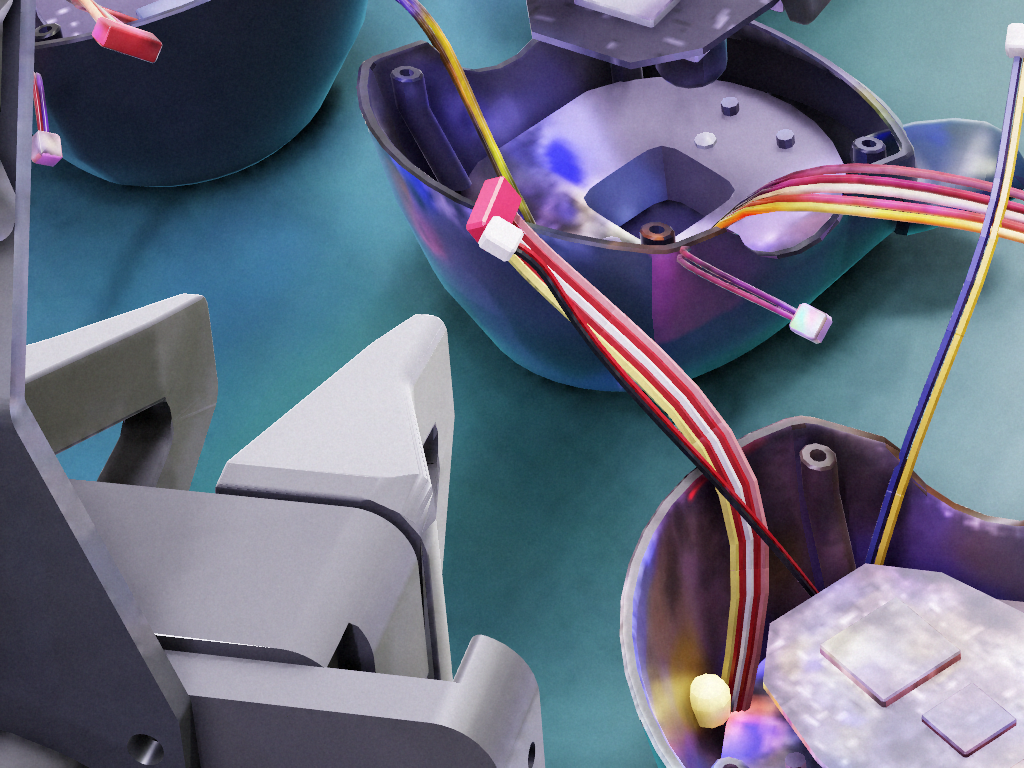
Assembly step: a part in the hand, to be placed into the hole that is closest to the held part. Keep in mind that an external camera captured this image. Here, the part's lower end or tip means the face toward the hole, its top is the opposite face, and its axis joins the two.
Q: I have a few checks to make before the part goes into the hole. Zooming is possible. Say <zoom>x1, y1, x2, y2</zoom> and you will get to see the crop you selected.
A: <zoom>490, 0, 870, 380</zoom>
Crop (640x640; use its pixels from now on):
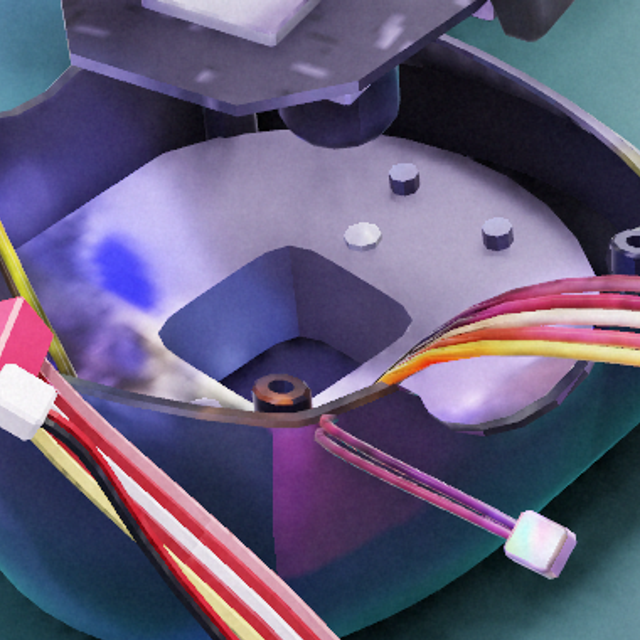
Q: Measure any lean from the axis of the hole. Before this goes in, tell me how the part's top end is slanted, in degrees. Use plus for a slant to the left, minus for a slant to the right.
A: -2.4°
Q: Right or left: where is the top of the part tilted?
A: right
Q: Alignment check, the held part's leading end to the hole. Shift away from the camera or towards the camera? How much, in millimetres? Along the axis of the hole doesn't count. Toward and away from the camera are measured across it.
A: 5.2 mm away
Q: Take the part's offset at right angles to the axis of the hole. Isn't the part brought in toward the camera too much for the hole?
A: Yes
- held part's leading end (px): [340, 119]
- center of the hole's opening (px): [284, 327]
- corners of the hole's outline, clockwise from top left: [140, 334], [289, 235], [429, 319], [279, 422]
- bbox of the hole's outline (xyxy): [140, 235, 429, 422]
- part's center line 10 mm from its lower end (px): [335, 36]
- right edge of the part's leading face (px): [400, 114]
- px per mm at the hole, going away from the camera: 6.2
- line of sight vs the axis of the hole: 50.1°
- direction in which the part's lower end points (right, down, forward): [0.08, 0.76, 0.65]
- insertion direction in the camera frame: [0.12, 0.73, 0.67]
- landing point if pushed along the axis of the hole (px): [365, 350]
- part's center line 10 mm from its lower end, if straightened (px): [331, 39]
